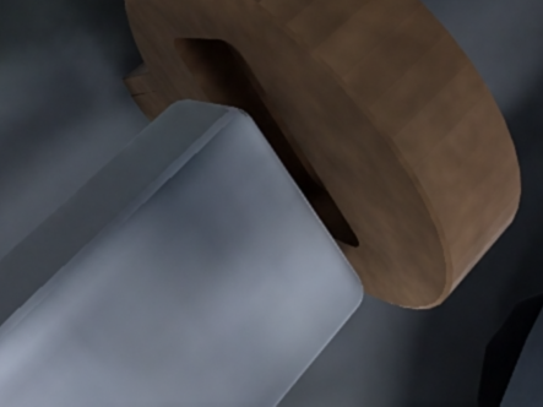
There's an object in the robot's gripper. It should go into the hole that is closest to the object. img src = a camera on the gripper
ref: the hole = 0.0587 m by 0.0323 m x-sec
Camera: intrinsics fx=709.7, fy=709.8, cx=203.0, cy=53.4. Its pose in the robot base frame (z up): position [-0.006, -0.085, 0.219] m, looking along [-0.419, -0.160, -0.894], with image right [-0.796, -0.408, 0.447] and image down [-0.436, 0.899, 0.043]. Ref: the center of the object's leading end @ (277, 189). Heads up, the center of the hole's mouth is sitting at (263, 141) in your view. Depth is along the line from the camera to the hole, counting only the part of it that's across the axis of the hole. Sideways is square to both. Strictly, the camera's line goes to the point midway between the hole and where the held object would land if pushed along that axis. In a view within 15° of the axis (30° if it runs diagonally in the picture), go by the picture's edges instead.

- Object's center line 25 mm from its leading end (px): (199, 271)
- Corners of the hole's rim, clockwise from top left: (166, 36), (232, 40), (367, 253), (287, 217)
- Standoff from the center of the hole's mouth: 5.4 mm
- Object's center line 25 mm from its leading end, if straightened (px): (195, 267)
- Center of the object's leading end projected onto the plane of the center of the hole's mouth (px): (294, 173)
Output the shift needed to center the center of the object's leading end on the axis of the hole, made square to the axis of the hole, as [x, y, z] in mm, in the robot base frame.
[7.5, -3.9, -5.1]
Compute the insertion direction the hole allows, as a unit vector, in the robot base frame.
[-0.46, -0.89, 0.00]
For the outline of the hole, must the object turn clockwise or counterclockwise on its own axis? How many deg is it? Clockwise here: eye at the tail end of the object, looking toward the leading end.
1° counterclockwise
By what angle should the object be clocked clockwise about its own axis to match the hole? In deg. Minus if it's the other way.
-1
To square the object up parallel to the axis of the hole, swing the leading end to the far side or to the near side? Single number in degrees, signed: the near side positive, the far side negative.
+1
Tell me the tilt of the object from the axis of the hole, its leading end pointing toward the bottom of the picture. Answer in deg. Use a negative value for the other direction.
-2
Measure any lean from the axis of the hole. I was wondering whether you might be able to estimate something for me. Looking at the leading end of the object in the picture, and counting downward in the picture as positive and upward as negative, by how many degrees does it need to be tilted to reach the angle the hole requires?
+2°
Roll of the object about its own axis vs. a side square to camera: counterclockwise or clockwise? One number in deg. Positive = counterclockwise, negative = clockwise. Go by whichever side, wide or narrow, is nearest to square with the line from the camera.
-32
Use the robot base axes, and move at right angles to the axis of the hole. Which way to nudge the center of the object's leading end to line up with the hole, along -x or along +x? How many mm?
7.5 mm +x
